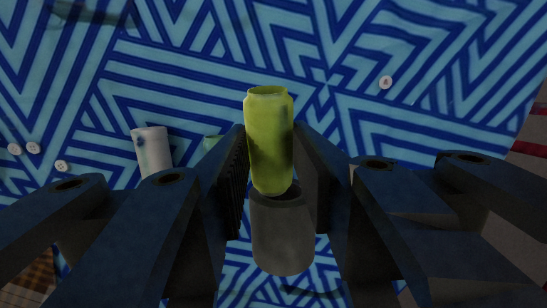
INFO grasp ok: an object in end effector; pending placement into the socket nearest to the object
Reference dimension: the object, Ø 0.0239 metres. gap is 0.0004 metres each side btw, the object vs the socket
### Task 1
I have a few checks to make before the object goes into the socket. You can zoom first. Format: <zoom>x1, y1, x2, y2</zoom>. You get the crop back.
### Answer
<zoom>190, 70, 380, 260</zoom>
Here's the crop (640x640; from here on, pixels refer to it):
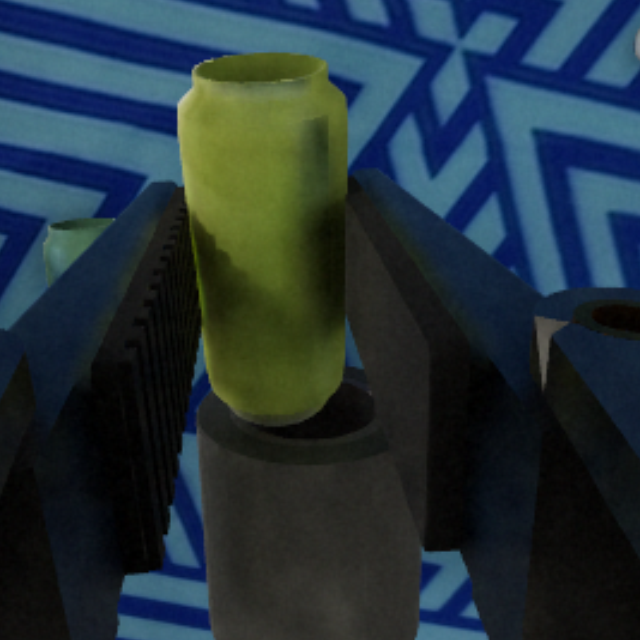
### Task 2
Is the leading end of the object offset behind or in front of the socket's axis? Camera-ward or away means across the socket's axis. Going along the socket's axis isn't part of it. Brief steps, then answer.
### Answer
Leading end at (277, 390), socket at (309, 406)
Gap along the axis ≈ 4.3 mm
Pushed straight in, it lands at (277, 412)
Its miss has a component of 5.3 px toward the viewer
Scale that way ≈ 2.49 px/mm
Offset = 5.3 / 2.49 = 2.1 mm
Answer: in front
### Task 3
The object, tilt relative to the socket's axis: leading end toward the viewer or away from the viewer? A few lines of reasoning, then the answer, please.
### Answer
If it were straight, the object would be seen about 65° from end-on
It's seen about 50° from end-on
Its tail end leans 65 - 50 = 15° toward the viewer, so its leading end points away from the viewer
Answer: away
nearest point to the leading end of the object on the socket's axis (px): (309, 384)
